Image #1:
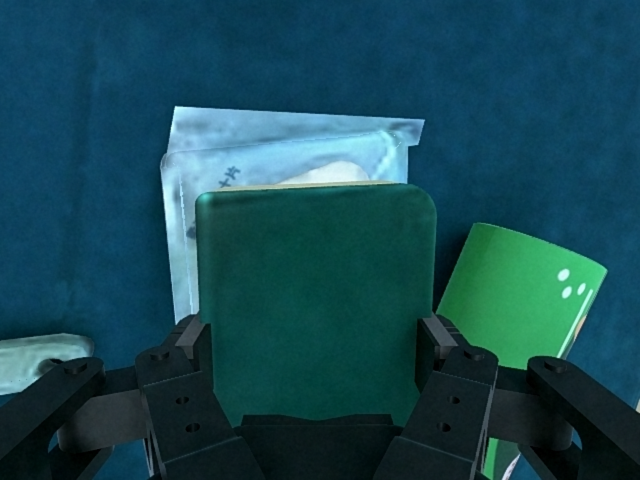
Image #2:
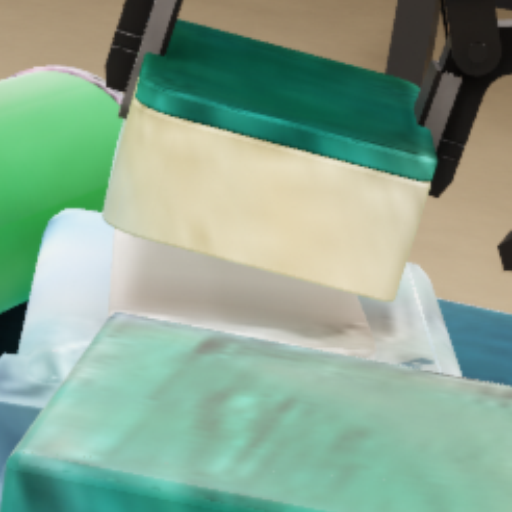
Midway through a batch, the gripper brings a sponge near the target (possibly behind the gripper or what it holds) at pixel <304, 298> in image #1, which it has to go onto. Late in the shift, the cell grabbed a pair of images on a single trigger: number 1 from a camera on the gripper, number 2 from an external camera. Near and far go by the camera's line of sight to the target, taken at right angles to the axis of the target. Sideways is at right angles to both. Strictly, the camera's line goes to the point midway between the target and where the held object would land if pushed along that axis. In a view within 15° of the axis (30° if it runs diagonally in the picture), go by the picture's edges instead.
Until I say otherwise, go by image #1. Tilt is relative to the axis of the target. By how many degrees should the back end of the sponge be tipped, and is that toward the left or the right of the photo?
7°, toward the right.
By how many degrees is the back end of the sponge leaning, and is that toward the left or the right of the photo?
7°, toward the left.
